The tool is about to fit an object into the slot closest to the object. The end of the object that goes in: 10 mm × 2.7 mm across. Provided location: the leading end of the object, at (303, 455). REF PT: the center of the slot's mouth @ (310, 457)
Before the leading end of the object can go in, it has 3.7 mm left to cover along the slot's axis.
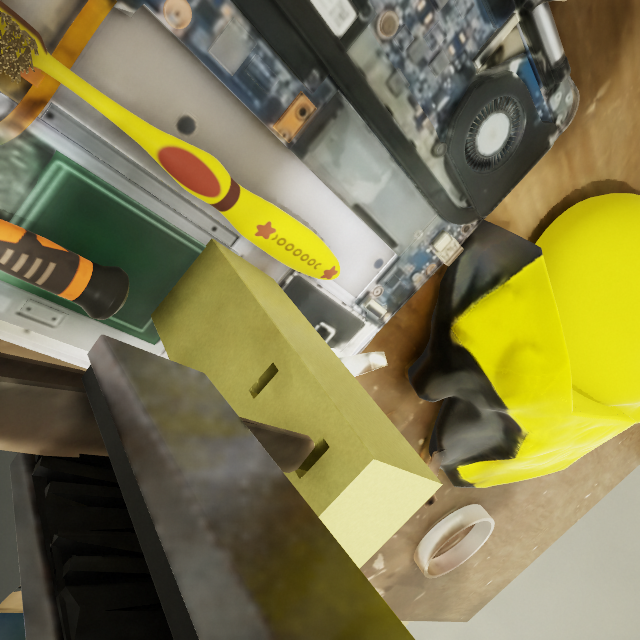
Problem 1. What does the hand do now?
Swing the object's rear end 4° toward the top of the picture and 7° to the far side, pivoting on its leading end. Roll it 5° clockwise, as seen from its rear end. Shift the object 0.6 mm to the far side. Then slide it straight in.
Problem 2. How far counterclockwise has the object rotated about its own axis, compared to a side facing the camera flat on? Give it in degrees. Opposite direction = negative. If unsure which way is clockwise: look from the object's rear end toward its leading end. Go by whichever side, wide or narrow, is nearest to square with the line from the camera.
-34
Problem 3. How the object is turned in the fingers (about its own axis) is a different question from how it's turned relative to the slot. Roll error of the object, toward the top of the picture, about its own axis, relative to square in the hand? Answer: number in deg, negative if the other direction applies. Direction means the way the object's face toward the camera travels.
0
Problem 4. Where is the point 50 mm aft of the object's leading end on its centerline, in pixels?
(141, 426)
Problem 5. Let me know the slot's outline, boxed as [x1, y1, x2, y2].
[292, 435, 329, 479]
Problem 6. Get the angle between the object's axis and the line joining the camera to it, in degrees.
33°
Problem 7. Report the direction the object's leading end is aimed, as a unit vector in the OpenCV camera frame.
[0.52, 0.31, 0.80]
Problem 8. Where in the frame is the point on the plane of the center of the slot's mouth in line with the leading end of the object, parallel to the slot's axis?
(312, 458)
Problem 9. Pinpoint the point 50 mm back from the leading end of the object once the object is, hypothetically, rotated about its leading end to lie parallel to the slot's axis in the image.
(128, 399)
